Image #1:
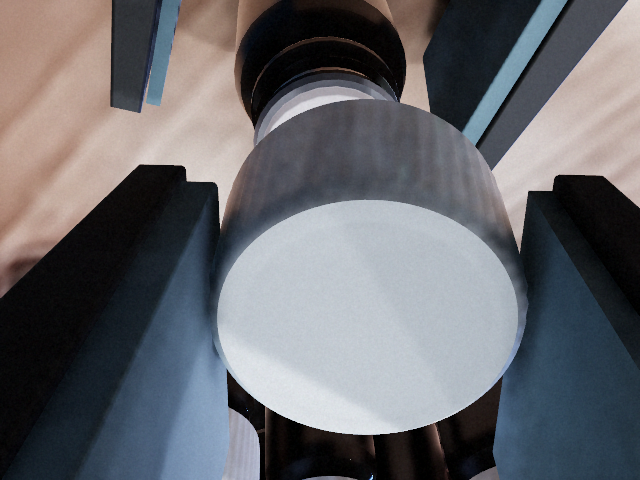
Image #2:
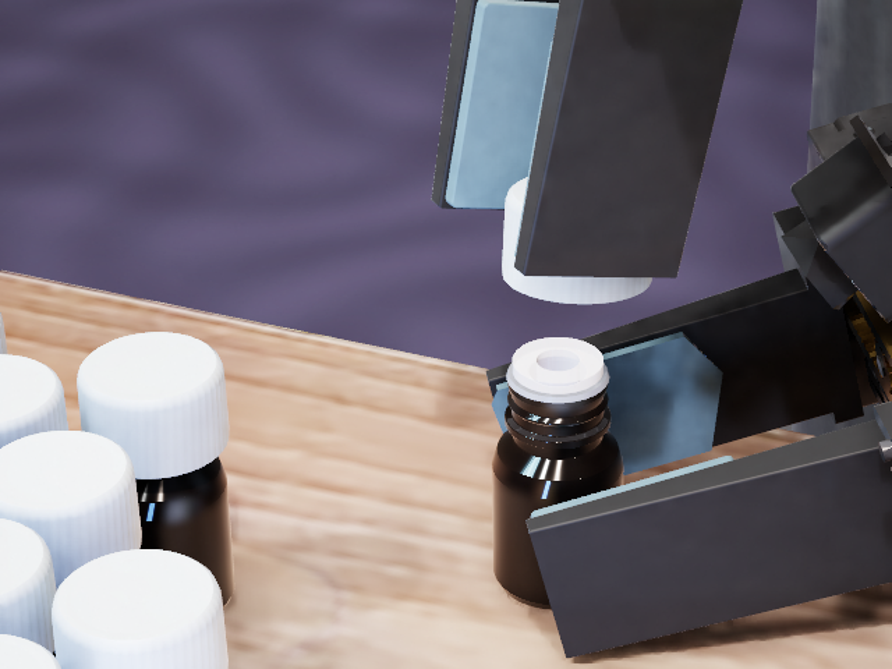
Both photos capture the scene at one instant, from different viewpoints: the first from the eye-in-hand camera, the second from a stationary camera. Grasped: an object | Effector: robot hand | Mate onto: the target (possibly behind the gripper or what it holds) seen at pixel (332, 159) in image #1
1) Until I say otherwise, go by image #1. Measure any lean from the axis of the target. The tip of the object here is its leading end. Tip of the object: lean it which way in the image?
Left
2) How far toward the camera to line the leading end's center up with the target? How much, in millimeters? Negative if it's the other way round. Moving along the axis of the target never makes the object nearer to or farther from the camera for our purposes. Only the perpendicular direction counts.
-3
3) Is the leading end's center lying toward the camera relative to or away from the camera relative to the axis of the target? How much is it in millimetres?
Toward, 3 mm
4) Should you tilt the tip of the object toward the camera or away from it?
toward
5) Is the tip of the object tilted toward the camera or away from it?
away
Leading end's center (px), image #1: [363, 226]
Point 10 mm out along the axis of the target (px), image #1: [339, 206]
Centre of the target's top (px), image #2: [557, 359]
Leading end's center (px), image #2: [577, 275]
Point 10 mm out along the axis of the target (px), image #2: [558, 312]
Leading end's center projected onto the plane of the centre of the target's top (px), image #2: [576, 360]
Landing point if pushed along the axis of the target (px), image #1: [347, 137]
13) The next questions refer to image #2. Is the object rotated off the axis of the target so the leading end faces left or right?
Left
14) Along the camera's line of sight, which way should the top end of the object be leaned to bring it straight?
Toward the camera
